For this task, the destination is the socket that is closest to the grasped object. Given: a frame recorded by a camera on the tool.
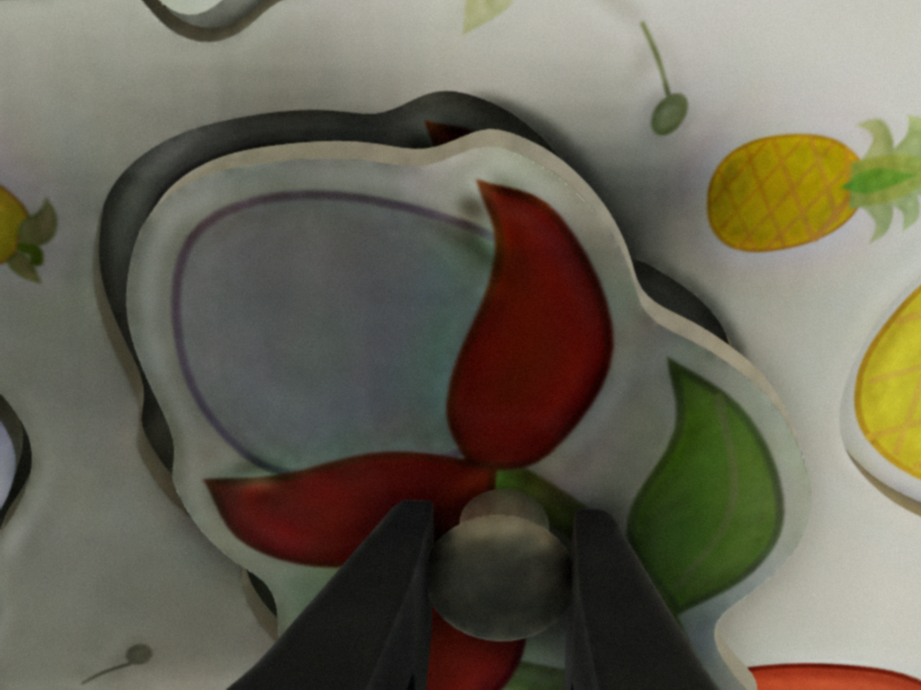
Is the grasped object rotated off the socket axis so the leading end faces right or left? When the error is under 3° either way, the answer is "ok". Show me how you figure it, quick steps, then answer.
Leading end at [495, 468]
10 mm back along its center line: [488, 538]
If it were straight, that would be at [509, 540]
The difference has a component of 20.3 px left
At about 11.62 px/mm, that's 20.3 / 11.62 = 1.7 mm
Its back end leans asin(1.7 / 10) = 10° that way, so its leading end points right
Final answer: Right
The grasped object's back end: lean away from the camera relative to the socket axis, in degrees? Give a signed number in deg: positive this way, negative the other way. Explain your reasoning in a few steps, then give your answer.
If it were straight, the grasped object would be seen about 39° from end-on
It's seen about 37° from end-on
Its back end leans 39 - 37 = 2° toward the camera, so its leading end points away from the camera
Final answer: -2
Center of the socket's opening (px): [451, 423]
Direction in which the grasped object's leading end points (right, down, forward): [0.00, -0.45, 0.89]
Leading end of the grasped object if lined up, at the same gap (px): [460, 474]
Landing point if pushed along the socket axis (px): [484, 418]
